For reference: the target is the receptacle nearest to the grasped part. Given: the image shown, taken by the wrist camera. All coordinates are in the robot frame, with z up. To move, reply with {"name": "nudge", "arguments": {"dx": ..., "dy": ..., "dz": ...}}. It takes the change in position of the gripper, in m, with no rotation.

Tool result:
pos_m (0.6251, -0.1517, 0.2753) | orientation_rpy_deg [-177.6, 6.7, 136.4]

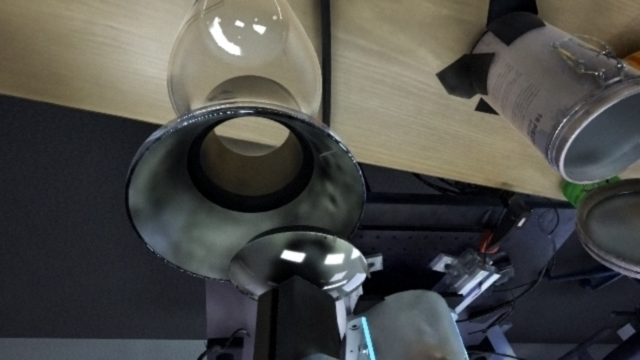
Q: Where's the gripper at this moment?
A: (0.6251, -0.1517, 0.2753)
